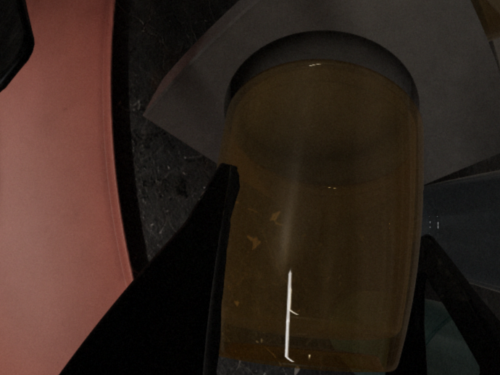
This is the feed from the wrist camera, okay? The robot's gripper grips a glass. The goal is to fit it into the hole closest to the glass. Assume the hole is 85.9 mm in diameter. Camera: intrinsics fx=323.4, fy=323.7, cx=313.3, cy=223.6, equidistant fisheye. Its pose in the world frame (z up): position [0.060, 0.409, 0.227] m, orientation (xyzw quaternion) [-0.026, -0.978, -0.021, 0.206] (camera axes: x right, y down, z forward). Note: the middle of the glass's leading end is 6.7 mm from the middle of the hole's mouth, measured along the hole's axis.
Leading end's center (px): (323, 136)
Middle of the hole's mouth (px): (322, 119)
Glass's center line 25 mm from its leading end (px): (319, 185)
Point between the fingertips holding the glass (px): (332, 216)
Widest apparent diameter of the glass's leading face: 197 px
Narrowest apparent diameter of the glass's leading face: 128 px
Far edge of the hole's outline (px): (324, 181)
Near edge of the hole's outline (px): (317, 30)
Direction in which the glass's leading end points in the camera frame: [0.08, -0.91, 0.41]
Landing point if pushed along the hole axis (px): (323, 126)

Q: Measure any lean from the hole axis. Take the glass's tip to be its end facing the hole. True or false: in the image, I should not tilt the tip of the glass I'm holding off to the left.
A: False

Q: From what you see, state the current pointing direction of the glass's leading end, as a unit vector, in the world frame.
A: [-0.29, -0.88, -0.37]

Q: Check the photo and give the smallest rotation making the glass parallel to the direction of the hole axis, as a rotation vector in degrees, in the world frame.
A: [8, -3, 1]

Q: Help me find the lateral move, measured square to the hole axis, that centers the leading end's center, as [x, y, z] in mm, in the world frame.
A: [1.7, -2.2, 2.7]

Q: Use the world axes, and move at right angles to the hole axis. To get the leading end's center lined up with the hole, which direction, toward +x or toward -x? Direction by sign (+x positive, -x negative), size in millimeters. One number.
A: +1.7

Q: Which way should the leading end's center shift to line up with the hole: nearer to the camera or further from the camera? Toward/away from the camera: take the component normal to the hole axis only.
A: Nearer

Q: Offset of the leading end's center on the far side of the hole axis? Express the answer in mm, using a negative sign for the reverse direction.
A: +3.9

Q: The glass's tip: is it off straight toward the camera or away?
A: Toward, by 7°.

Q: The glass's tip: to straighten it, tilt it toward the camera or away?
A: Away, by 7°.

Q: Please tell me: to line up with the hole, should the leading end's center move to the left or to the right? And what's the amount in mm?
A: 0.4 mm left
